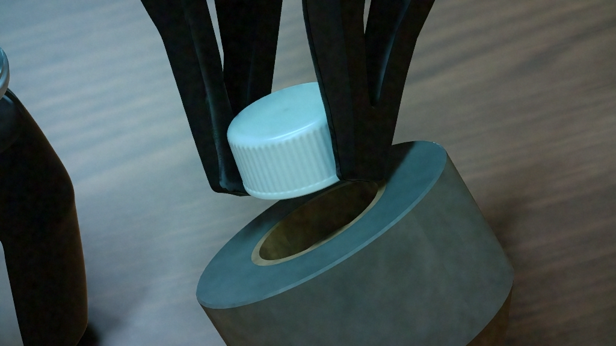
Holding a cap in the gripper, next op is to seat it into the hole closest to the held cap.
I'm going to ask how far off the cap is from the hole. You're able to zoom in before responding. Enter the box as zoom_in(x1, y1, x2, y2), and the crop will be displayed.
zoom_in(200, 80, 450, 330)
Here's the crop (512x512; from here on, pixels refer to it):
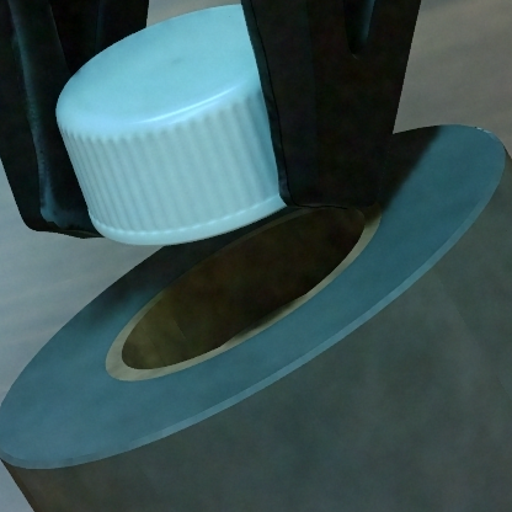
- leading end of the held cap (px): (219, 177)
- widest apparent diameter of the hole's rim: 281 px
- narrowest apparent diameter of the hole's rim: 81 px
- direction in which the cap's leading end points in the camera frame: [0.31, 0.86, 0.40]
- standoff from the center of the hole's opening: 10.8 mm
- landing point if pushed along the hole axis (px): (267, 256)
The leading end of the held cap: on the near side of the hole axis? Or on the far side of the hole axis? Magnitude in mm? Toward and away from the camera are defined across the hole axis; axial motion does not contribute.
5.2 mm to the far side
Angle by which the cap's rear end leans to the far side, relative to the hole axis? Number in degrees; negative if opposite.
-9.0
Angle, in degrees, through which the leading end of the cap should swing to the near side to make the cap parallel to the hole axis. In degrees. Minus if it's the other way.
9.0
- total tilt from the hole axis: 13.7°
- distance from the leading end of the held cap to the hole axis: 6.7 mm
